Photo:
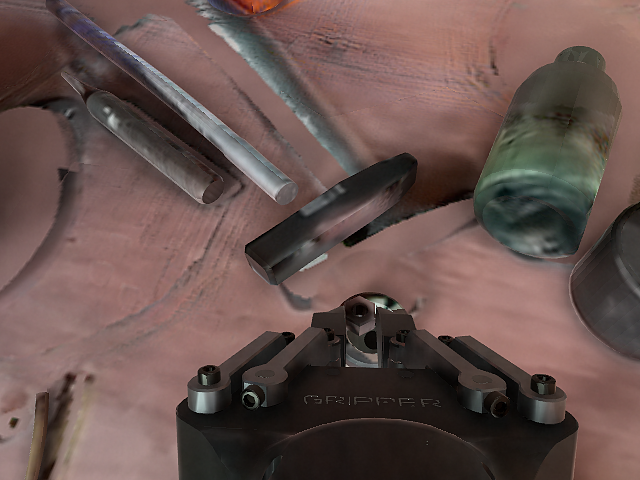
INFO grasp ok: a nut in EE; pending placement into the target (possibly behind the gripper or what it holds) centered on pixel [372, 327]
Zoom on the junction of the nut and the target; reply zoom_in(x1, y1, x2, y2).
zoom_in(310, 240, 460, 390)
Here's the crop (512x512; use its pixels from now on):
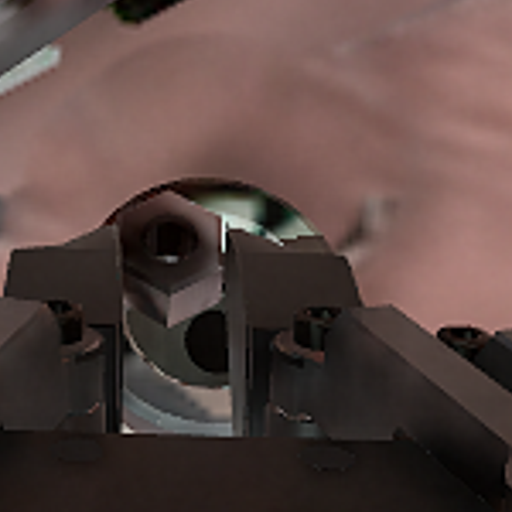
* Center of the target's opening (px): (211,298)
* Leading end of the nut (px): (167,277)
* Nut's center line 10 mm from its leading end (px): (169,238)
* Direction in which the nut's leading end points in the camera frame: [0.03, 0.63, 0.78]
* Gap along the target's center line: 6.4 mm
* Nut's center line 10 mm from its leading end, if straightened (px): (169,247)
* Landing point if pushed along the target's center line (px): (165,294)

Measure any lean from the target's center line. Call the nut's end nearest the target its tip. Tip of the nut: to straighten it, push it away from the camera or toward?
Away

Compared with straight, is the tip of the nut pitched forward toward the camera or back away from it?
The tip is pitched forward toward the camera.
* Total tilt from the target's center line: 8°
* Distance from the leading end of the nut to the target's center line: 6.3 mm
